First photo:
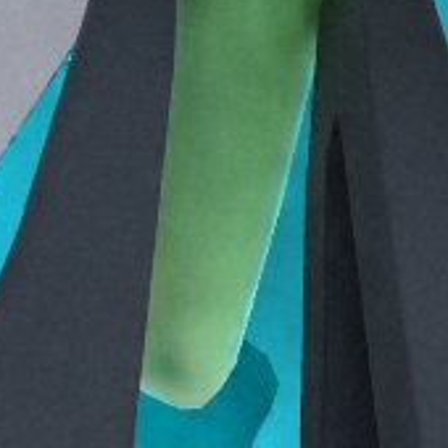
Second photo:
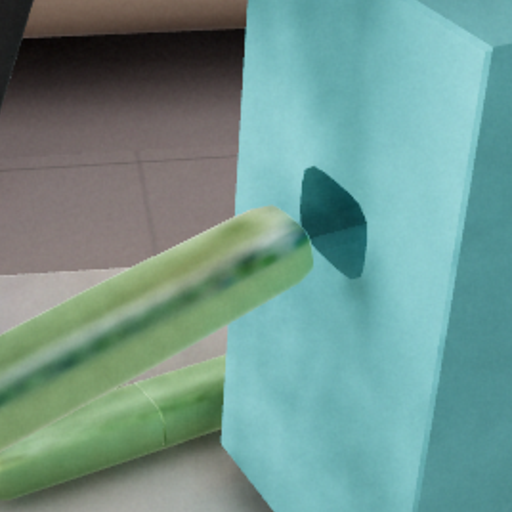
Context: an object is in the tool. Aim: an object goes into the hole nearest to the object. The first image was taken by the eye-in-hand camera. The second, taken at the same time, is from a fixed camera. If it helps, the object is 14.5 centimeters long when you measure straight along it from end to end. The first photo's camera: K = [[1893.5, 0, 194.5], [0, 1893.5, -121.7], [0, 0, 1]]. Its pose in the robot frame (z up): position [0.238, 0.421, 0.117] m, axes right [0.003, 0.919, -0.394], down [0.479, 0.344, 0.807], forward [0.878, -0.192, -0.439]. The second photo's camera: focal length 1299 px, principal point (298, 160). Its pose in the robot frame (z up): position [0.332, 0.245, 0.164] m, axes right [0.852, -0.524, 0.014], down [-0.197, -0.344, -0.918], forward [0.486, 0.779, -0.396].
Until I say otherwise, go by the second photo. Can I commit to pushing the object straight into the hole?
No. Tilt the object's tail end 12.5 deg up in the image and 7.7 deg toward the camera, pivoting on its leading end. Then guide it straight in.
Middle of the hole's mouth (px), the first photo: (179, 382)
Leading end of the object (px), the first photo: (163, 362)
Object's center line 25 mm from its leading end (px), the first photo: (187, 230)
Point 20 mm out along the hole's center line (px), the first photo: (176, 330)
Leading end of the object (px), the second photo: (296, 234)
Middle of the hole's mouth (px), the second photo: (332, 222)
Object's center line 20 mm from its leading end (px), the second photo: (185, 293)
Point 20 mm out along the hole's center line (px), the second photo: (221, 251)
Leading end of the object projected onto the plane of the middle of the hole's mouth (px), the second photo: (337, 223)
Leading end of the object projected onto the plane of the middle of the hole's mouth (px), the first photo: (164, 381)
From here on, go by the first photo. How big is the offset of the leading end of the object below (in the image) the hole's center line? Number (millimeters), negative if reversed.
-0.2
